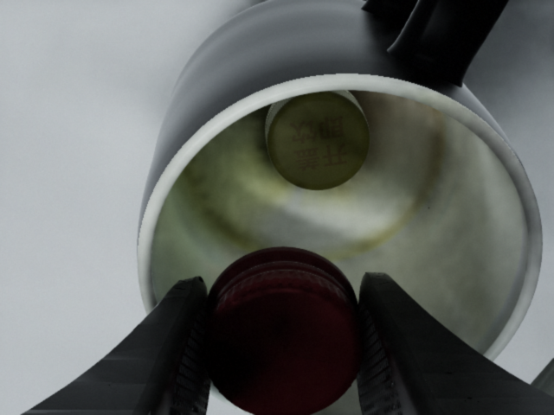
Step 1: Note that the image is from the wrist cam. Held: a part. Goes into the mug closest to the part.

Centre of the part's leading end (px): (281,317)
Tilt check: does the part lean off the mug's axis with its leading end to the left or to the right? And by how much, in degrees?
Left, 1°
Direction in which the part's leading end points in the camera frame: [-0.02, -0.33, 0.94]
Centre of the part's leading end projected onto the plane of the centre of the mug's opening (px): (281,306)
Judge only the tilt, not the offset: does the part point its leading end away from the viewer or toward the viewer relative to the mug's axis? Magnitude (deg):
Away, 5°
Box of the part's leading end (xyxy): [204, 246, 358, 382]
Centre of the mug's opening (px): (340,277)
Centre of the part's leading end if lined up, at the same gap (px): (342,287)
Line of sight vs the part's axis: 30°
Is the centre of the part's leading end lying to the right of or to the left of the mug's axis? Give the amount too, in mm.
Left, 13 mm
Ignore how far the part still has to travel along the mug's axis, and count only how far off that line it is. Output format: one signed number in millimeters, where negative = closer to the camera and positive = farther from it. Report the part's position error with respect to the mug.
5
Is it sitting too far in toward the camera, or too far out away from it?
Too far out away from it
